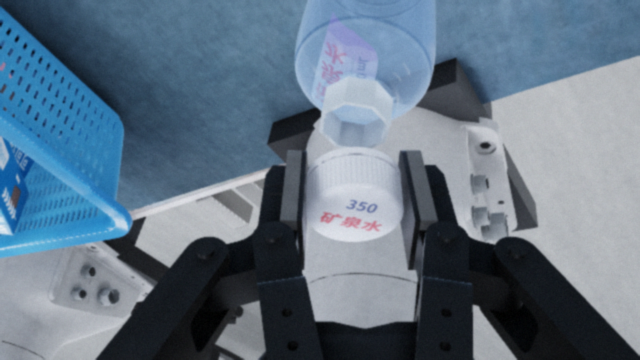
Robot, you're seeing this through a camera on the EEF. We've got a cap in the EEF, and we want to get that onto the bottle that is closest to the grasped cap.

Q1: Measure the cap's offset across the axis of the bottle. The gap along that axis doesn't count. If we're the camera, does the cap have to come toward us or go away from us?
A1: toward us
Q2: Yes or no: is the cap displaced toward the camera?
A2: No
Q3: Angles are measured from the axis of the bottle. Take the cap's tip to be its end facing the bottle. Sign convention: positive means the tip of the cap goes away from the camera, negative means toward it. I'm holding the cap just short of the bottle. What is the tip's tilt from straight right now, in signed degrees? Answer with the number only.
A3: 3
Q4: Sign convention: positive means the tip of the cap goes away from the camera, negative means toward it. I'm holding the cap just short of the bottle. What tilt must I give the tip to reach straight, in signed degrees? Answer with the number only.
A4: -3
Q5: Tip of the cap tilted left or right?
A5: Left
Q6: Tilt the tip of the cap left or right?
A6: Right
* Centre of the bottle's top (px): [354, 127]
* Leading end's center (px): [353, 177]
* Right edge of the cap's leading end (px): [399, 179]
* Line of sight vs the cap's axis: 51 degrees
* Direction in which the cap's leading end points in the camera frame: [0.00, -0.78, 0.63]
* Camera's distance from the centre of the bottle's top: 20.1 cm
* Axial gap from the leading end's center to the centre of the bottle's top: 21.7 mm
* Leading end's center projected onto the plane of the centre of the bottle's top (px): [359, 131]
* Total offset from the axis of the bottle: 2.9 mm
